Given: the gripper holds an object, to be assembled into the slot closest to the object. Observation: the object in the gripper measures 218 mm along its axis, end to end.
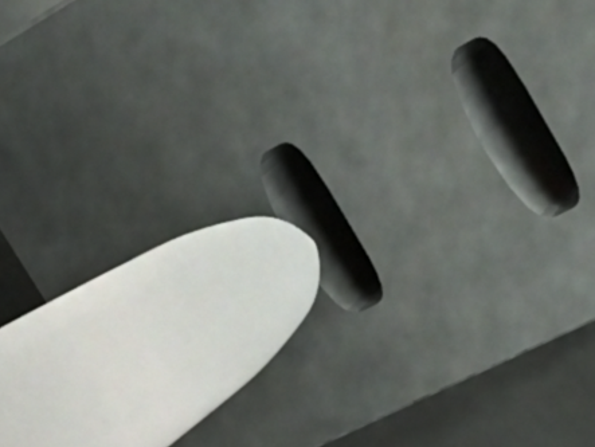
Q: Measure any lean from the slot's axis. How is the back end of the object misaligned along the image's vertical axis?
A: Tilted up
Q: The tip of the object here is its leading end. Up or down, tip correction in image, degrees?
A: Up 3°
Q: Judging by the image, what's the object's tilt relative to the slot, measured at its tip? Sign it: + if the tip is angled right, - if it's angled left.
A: 4°
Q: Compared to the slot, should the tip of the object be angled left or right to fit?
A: Left.
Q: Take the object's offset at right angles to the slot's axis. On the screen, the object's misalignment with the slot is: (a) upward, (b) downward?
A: (a) upward
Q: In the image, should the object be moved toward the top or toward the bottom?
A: Bottom
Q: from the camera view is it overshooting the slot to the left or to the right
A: to the right
